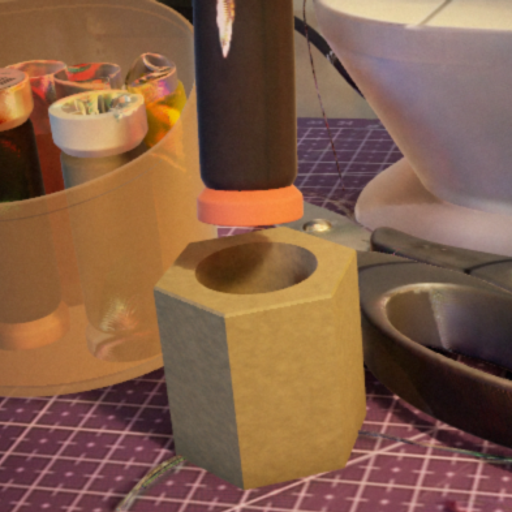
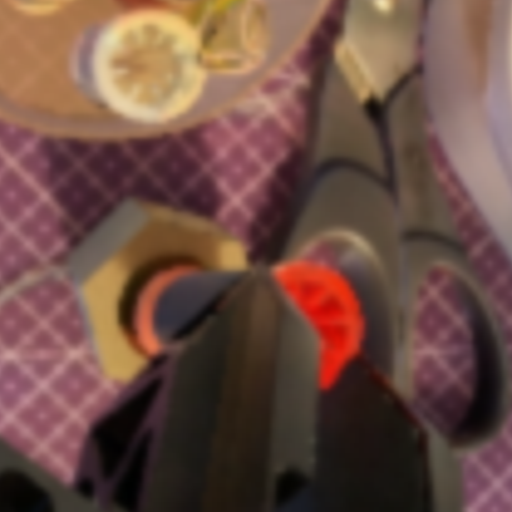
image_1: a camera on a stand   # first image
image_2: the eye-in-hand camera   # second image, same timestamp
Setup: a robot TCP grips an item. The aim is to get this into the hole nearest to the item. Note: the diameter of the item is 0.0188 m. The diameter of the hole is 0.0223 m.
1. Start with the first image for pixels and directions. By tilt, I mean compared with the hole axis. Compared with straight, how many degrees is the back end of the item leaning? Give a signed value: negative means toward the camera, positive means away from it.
+13°

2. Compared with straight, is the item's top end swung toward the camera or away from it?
The top end is swung away from the camera.

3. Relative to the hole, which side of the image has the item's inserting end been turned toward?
Left
